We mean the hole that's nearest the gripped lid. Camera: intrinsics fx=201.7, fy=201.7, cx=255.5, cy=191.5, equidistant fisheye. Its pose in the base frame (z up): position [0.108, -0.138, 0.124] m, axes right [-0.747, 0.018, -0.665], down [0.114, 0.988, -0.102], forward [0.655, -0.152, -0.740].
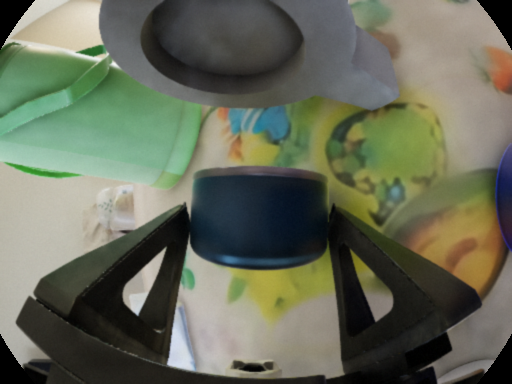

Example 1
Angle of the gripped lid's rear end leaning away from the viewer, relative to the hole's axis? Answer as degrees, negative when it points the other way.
0

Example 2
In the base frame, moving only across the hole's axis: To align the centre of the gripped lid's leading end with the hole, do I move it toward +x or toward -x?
-x

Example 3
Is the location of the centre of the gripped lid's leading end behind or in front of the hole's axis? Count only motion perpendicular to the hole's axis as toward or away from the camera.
behind

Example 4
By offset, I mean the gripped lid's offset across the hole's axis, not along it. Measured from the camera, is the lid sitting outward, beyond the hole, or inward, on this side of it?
Outward

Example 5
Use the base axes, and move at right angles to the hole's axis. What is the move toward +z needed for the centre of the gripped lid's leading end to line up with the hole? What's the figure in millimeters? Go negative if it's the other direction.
+40.6

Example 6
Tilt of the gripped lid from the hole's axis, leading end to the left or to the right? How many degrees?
left, 3°

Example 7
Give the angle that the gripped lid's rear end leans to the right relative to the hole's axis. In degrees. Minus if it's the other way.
+3

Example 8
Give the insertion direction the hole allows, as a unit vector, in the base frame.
[-0.15, -0.99, 0.00]

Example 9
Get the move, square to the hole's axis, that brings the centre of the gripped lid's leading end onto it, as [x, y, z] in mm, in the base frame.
[-4.9, 0.7, 40.6]

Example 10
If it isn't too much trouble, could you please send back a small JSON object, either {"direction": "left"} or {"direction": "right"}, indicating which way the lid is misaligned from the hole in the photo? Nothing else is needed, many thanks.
{"direction": "right"}

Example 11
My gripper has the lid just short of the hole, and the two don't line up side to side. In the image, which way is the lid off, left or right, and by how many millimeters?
Right, 27.3 mm

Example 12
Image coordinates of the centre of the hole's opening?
(220, 54)

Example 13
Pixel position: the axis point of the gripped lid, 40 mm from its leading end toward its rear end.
(258, 252)

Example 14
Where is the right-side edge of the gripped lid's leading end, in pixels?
(322, 181)

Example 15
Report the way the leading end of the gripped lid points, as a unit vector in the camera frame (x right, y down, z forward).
[0.03, -1.00, 0.05]

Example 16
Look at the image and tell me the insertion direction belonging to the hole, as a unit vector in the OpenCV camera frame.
[0.09, -0.99, 0.05]

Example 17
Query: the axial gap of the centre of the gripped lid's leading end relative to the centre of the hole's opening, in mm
50.5 mm

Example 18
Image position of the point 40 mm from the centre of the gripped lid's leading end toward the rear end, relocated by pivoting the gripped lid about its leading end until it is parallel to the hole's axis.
(253, 252)

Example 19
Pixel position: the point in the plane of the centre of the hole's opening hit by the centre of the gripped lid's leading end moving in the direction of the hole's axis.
(268, 93)
